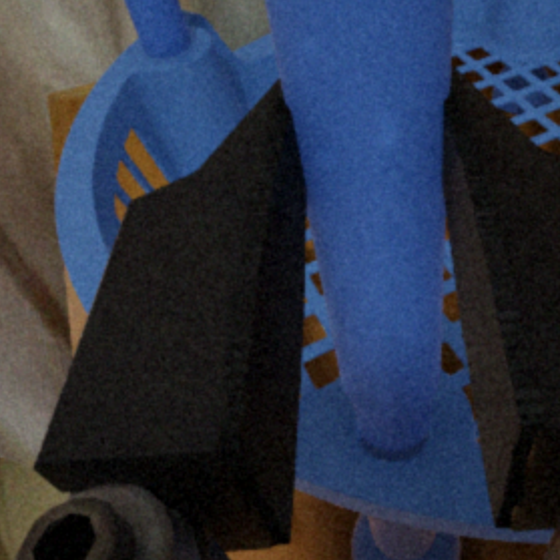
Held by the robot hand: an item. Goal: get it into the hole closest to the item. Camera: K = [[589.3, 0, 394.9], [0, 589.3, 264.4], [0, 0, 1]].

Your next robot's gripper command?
It's lined up and straight, so slide it straight in.
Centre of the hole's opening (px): (393, 423)
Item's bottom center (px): (394, 417)
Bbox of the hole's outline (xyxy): [354, 389, 432, 461]
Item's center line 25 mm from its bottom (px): (389, 359)
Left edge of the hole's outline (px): (354, 428)
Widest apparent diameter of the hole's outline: 78 px
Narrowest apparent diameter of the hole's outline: 72 px
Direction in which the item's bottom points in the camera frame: [0.04, 0.67, 0.74]
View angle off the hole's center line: 26 deg
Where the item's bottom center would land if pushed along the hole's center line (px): (394, 423)
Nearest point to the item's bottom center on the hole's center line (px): (392, 417)
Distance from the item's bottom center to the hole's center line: 0 mm
